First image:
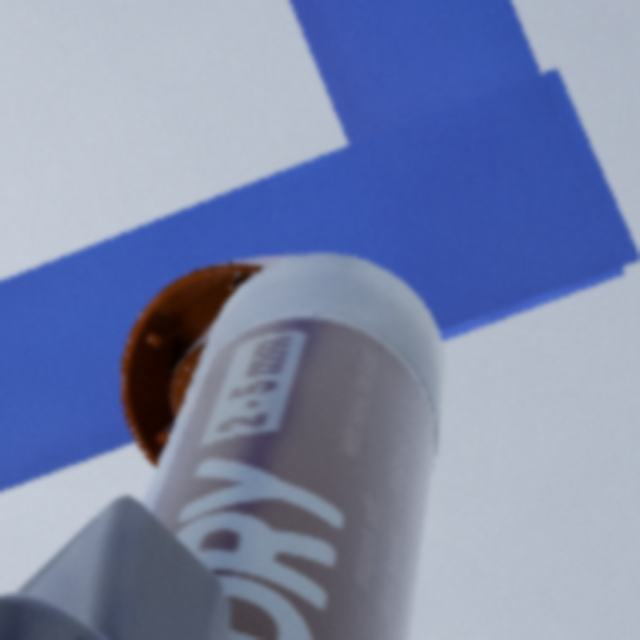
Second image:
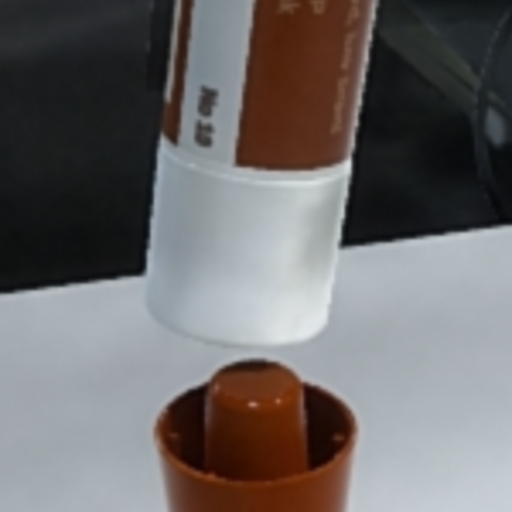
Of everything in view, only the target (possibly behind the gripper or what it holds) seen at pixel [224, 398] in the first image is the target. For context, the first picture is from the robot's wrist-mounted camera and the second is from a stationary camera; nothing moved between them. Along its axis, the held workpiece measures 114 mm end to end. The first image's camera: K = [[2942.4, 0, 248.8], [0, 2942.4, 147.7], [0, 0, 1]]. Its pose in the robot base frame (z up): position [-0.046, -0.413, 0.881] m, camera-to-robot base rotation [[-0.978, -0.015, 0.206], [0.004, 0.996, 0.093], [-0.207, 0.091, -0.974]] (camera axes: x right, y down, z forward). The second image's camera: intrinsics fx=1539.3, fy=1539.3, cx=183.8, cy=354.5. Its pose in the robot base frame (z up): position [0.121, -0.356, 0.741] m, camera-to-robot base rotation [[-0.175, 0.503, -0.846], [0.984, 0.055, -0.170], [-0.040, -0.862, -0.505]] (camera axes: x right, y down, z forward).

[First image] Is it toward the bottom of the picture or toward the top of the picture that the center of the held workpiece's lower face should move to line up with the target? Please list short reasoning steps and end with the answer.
Leading end at (326, 367), target at (224, 398)
Gap along the axis ≈ 2.6 mm
Pushed straight on, it lands at (332, 362)
Its miss has a component of 40.2 px toward the top of the picture
Scale that way ≈ 13.15 px/mm
Offset = 40.2 / 13.15 = 3.1 mm
Answer: down
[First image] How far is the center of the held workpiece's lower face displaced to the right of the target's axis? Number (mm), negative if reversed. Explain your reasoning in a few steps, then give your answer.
Leading end at (326, 367), target at (224, 398)
Gap along the axis ≈ 2.6 mm
Pushed straight on, it lands at (332, 362)
Its miss has a component of 108.5 px to the right
Scale that way ≈ 13.06 px/mm
Offset = 108.5 / 13.06 = 8.3 mm
Answer: 8.3
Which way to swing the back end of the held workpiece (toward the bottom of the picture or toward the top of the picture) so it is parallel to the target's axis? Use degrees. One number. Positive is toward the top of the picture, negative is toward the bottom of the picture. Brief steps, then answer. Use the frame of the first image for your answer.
Leading end at (326, 367)
50 mm back along its center line: (258, 621)
If it were straight, that would be at (168, 510)
The difference has a component of 108.8 px toward the bottom of the picture
At about 17.11 px/mm, that's 108.8 / 17.11 = 6.4 mm
Its back end leans asin(6.4 / 50) = 7° that way, so its leading end points toward the top of the picture
Answer: 7
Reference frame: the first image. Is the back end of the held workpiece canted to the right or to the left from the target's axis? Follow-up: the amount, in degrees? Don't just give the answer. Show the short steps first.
Leading end at (326, 367)
50 mm back along its center line: (258, 621)
If it were straight, that would be at (168, 510)
The difference has a component of 86.9 px to the right
At about 17.01 px/mm, that's 86.9 / 17.01 = 5.1 mm
Its back end leans asin(5.1 / 50) = 6° that way, so its leading end points to the left
Answer: 6 degrees right
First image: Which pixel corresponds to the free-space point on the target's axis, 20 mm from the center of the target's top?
(161, 448)
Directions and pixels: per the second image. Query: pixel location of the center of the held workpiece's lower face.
(234, 310)
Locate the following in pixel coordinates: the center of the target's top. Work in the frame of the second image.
(254, 379)
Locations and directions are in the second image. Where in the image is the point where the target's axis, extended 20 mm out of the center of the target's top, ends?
(250, 180)
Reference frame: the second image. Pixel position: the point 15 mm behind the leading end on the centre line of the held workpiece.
(254, 162)
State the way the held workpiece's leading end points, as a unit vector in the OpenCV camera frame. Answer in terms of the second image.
[-0.10, 0.89, 0.43]
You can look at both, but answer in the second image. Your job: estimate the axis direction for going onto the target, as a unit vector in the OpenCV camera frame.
[0.04, 0.86, 0.50]
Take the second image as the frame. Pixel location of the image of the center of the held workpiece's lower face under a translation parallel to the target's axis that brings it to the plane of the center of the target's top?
(235, 333)
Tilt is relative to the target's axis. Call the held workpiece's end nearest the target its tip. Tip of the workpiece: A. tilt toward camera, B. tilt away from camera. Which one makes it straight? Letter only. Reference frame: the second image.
B
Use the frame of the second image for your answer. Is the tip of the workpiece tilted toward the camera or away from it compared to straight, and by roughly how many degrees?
Toward the camera, 5°
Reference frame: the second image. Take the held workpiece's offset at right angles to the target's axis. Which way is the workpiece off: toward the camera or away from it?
Away from the camera, 8.7 mm.
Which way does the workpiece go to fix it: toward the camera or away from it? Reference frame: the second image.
Toward the camera, 8.7 mm.
